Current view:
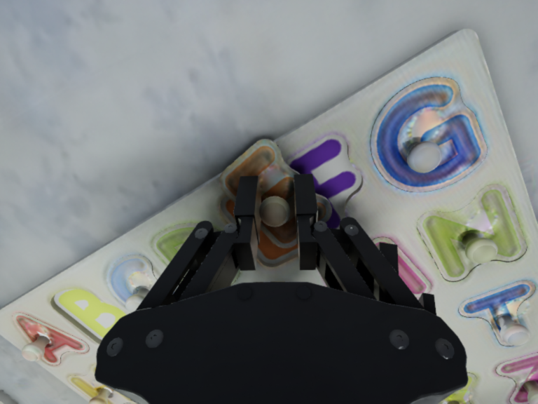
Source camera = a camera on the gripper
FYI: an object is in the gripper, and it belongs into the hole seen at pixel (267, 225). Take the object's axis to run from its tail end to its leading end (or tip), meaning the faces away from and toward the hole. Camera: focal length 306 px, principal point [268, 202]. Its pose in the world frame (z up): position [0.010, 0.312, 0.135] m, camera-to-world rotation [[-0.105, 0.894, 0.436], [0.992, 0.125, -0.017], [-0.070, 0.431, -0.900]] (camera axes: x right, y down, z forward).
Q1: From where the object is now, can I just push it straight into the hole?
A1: No. Tilt the object's tail end 7° away from the camera, pivoting on its leading end. Turn it 8° clockwise, as seen from its tail end. Move the object 2.1 mm left and 20.1 mm away from the camera. Then guide it straight in.
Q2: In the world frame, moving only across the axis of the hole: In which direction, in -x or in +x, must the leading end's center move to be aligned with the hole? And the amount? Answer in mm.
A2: 20.1 mm +x
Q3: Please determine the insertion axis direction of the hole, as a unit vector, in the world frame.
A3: [0.00, 0.00, -1.00]
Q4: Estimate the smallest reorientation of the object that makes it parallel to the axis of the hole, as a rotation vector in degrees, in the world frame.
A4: [0, 7, 0]
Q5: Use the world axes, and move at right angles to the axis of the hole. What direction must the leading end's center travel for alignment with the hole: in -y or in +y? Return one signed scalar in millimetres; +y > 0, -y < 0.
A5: -2.3
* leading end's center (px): [276, 194]
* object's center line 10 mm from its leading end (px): [275, 202]
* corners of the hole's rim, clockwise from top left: [212, 205], [265, 170], [320, 245], [268, 272]
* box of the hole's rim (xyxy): [212, 170, 320, 272]
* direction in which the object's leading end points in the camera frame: [0.06, -0.32, 0.95]
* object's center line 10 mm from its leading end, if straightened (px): [274, 204]
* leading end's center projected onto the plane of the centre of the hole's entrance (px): [276, 188]
